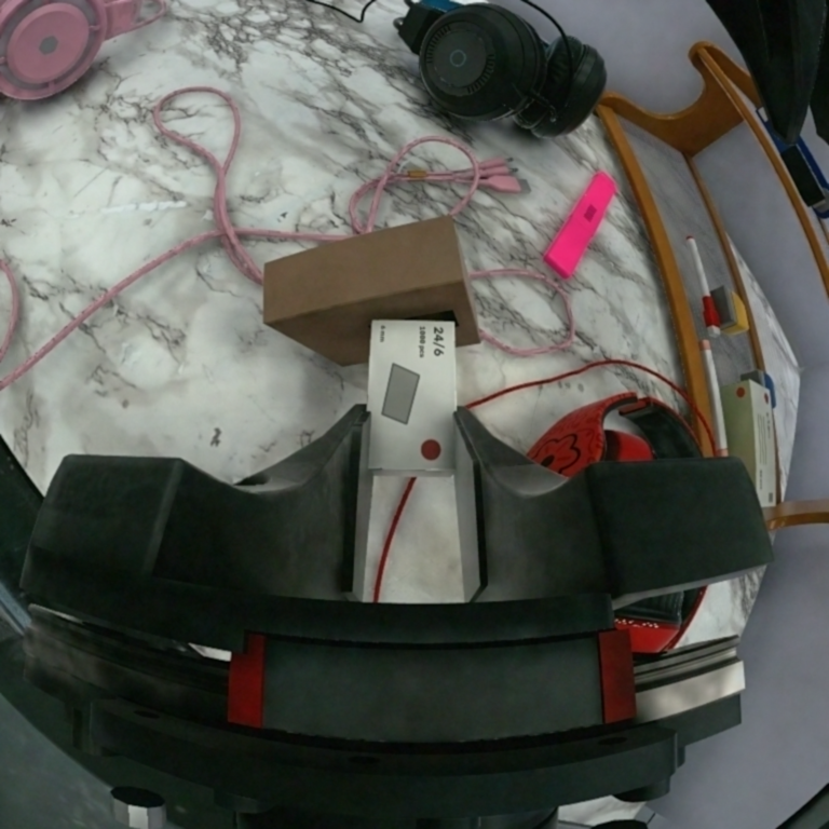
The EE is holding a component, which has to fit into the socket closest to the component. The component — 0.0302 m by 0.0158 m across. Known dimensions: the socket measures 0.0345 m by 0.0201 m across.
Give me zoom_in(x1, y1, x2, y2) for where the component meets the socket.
zoom_in(250, 230, 560, 540)
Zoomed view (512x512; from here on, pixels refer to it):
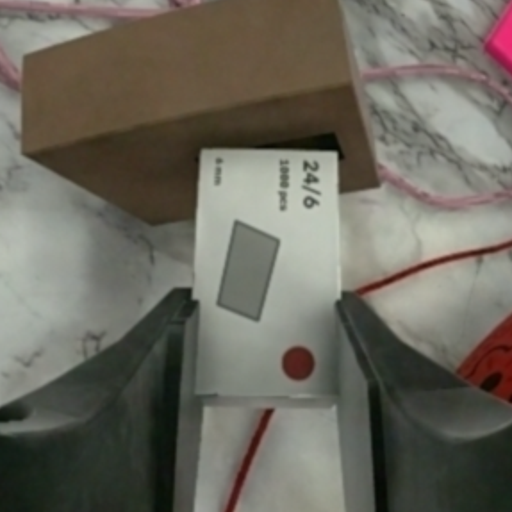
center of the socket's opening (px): [272, 158]
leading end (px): [268, 166]
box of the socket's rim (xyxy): [193, 132, 345, 181]
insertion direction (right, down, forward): [-0.11, -0.98, 0.14]
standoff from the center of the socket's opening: 5.7 mm
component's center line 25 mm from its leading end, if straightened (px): [280, 271]
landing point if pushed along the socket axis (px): [266, 143]
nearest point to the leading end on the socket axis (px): [274, 179]
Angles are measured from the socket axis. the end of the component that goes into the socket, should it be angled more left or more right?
left
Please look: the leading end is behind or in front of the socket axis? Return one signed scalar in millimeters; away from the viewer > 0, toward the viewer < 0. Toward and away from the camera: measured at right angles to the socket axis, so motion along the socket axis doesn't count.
-10.5
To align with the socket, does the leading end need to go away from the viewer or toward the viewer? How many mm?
away, 10.5 mm
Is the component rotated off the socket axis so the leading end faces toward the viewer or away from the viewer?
away
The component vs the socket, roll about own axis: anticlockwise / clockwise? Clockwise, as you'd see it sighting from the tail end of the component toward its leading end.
clockwise
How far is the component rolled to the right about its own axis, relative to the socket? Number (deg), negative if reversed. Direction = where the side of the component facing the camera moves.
15
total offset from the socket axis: 10.6 mm
